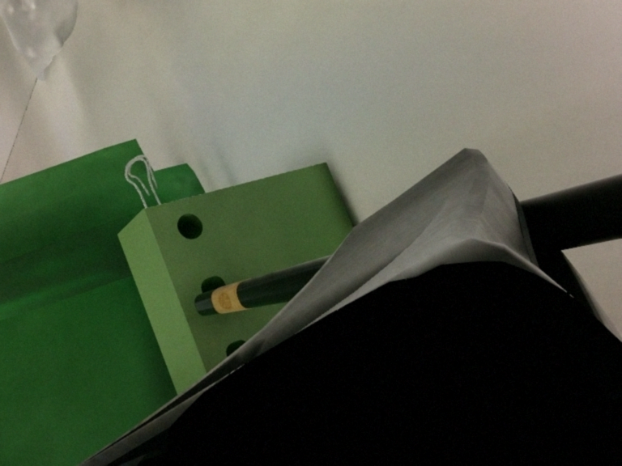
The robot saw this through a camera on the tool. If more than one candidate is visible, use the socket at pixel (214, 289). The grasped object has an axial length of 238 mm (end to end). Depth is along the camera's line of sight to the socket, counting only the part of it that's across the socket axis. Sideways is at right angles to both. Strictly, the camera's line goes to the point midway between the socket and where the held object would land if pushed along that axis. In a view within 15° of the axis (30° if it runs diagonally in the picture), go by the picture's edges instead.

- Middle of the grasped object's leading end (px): [205, 304]
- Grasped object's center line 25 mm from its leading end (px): [233, 297]
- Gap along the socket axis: 8.7 mm
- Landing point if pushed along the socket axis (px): [194, 309]
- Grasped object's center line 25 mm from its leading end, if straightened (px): [242, 286]
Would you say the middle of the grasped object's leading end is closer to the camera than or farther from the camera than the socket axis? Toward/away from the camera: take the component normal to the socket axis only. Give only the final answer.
Closer
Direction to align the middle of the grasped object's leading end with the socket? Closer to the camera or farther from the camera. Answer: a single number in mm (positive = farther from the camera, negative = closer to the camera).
8.9
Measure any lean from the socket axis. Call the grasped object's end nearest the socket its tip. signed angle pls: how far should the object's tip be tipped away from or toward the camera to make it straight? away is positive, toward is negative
-8°
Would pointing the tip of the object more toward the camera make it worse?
No
